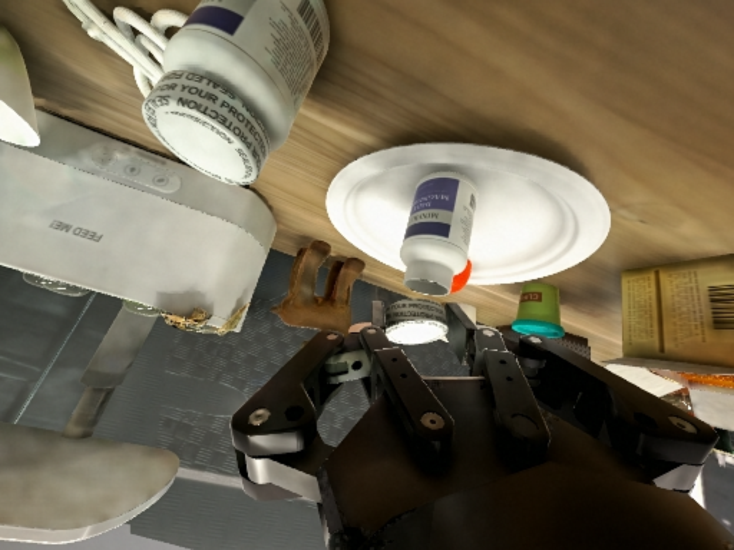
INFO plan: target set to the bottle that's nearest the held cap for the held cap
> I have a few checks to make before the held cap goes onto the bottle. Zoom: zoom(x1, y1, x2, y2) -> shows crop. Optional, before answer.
zoom(350, 190, 500, 340)
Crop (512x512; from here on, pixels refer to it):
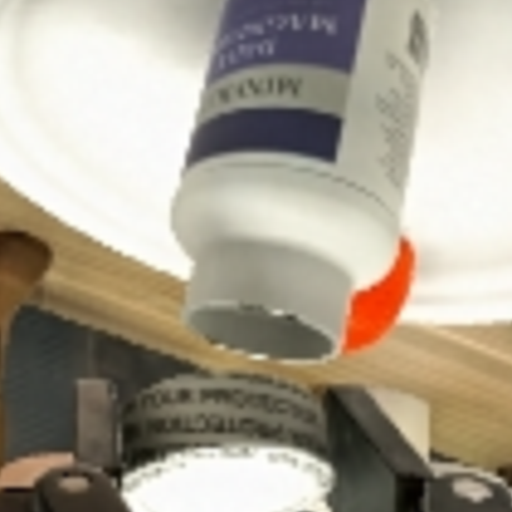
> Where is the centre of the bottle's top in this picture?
[259, 335]
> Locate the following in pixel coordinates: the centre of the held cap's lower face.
[215, 416]
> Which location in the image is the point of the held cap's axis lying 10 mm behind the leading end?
[220, 466]
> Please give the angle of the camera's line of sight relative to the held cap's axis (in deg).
64
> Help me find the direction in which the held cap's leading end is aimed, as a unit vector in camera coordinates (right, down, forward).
[-0.01, -0.83, 0.56]
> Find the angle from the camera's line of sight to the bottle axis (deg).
72
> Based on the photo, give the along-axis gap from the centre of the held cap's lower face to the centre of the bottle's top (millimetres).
18.7
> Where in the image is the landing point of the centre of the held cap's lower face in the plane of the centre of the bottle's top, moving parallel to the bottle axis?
[235, 325]
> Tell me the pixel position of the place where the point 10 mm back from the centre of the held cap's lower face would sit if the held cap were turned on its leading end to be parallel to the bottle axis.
[203, 468]
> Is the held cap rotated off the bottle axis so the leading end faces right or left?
left
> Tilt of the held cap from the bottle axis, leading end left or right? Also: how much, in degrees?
17° left
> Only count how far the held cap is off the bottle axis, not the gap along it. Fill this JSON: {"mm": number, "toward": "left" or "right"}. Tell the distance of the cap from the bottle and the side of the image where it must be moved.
{"mm": 5.0, "toward": "right"}
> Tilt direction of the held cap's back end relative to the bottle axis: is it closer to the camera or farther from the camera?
closer
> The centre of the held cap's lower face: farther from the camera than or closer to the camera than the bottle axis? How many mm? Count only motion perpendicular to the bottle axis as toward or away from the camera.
Unclear from this view: probably between 6.0 mm closer and 8.0 mm farther. A closer look or another angle would help.
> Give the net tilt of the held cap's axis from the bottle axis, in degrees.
22
